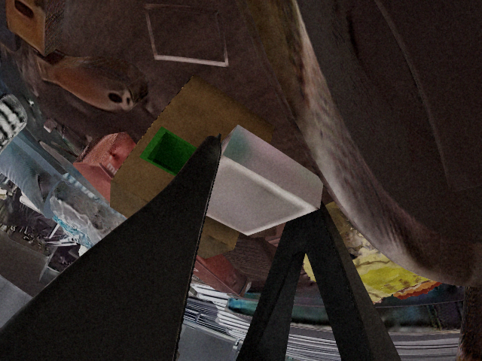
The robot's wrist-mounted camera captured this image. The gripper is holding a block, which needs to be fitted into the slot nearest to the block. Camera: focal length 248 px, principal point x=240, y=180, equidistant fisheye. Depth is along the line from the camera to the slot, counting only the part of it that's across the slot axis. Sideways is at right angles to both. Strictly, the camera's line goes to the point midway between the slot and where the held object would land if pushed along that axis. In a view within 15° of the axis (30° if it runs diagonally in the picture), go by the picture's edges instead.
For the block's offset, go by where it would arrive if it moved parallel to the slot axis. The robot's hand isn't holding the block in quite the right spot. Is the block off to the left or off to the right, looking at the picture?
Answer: It's off to the right.
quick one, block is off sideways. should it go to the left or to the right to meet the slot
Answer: to the left
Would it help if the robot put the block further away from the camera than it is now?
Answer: Yes
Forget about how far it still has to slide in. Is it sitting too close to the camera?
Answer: Yes
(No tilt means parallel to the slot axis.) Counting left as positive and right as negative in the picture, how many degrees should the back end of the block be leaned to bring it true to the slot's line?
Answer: 2°
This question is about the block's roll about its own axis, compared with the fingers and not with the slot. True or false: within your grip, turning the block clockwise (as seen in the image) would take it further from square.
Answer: True
